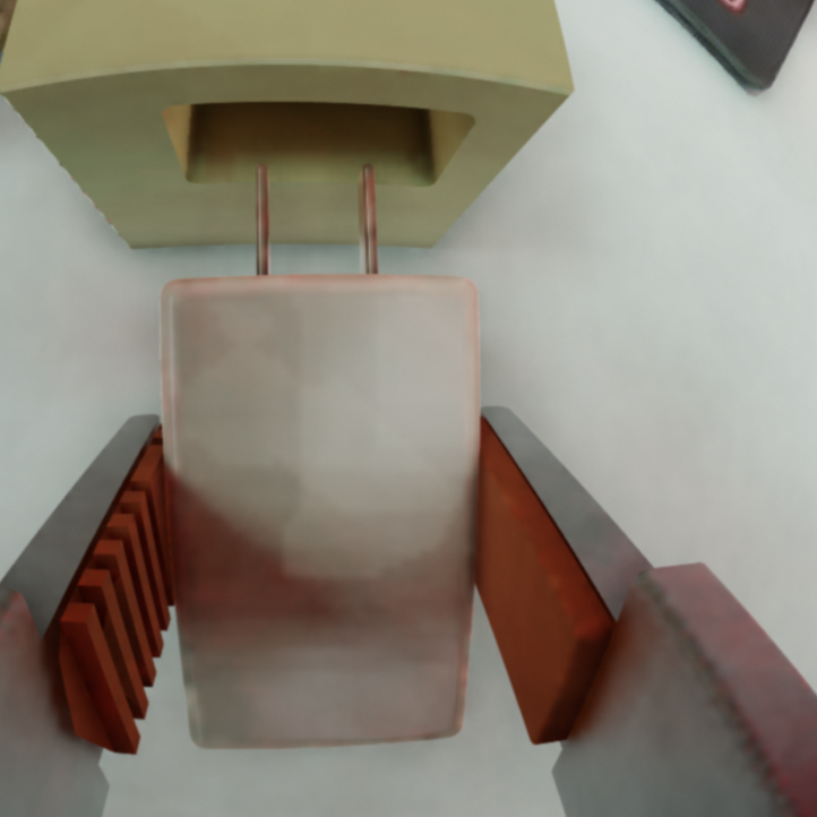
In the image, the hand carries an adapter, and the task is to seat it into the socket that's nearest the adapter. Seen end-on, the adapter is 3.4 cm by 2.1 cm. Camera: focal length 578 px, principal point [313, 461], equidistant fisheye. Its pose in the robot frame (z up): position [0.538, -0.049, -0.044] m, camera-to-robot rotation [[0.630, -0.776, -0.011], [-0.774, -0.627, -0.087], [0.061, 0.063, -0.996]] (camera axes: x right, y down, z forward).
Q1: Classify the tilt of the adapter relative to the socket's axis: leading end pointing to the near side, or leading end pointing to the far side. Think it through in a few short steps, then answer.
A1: If it were straight, the adapter would be seen about 65° from end-on
It's seen about 69° from end-on
Its rear end leans 69 - 65 = 4° to the far side, so its leading end points to the near side
=> Near side

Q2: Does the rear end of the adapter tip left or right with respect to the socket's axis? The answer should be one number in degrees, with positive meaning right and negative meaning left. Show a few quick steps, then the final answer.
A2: Leading end at [314, 171]
50 mm back along its center line: [322, 573]
If it were straight, that would be at [317, 582]
The difference has a component of 4.6 px right
At about 8.19 px/mm, that's 4.6 / 8.19 = 0.6 mm
Its rear end leans asin(0.6 / 50) = 1° that way, so its leading end points left
=> 1

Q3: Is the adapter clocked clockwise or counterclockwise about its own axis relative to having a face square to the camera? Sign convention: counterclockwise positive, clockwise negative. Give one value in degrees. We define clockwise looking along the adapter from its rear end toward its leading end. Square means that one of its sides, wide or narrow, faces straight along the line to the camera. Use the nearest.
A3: -3

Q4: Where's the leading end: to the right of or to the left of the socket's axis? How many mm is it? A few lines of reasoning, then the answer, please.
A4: Leading end at [314, 171], socket at [316, 147]
Gap along the axis ≈ 3.5 mm
Pushed straight in, it lands at [313, 147]
Its miss has a component of 2.3 px left
Scale that way ≈ 8.05 px/mm
Offset = 2.3 / 8.05 = 0.3 mm
=> Left, 0.3 mm

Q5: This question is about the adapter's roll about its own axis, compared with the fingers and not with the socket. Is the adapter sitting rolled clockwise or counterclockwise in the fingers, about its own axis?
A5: Clockwise

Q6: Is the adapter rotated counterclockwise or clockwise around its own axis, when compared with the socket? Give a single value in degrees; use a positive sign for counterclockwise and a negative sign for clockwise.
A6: 1

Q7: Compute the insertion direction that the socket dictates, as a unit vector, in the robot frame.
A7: [0.77, 0.64, 0.00]

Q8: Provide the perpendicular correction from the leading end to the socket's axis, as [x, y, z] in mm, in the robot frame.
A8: [0.2, -0.2, -0.1]

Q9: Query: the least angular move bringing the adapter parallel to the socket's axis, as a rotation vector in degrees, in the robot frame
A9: [-2, 3, -1]

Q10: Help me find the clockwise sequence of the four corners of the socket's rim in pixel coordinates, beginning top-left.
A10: [158, 106], [480, 115], [432, 187], [187, 184]

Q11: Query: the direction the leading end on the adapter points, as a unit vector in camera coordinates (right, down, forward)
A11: [-0.02, -0.99, -0.13]

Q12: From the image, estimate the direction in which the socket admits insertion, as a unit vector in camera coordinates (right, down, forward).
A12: [-0.01, -1.00, -0.06]

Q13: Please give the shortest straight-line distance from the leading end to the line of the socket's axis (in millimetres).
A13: 0.3 mm
